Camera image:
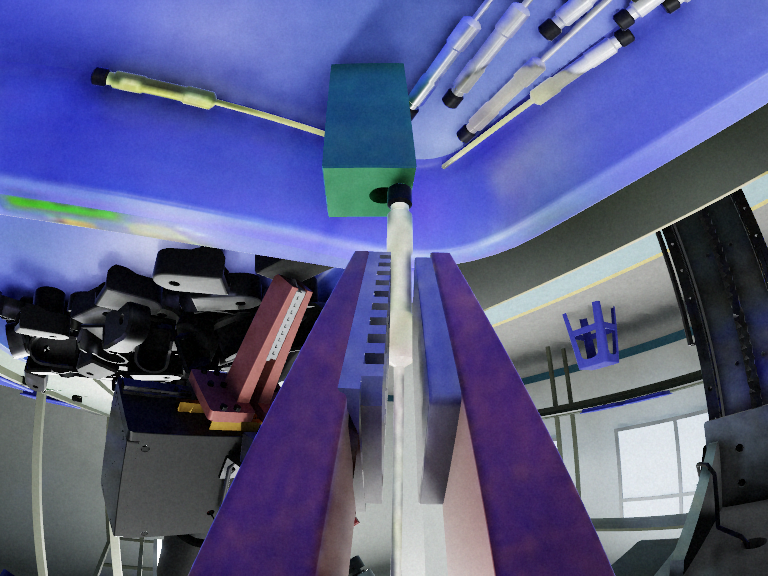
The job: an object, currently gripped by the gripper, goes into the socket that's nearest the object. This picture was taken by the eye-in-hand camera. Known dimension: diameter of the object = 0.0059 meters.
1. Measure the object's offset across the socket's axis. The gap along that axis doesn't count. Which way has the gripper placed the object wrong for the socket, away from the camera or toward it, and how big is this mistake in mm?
Toward the camera, 4.0 mm.

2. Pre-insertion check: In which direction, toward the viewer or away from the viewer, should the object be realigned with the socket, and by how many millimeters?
Away from the viewer, 4.0 mm

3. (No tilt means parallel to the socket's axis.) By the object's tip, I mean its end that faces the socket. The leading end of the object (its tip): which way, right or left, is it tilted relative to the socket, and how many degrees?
Right, 3°

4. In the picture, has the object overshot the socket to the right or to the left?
It has overshot to the right.

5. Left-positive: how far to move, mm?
4.2 mm
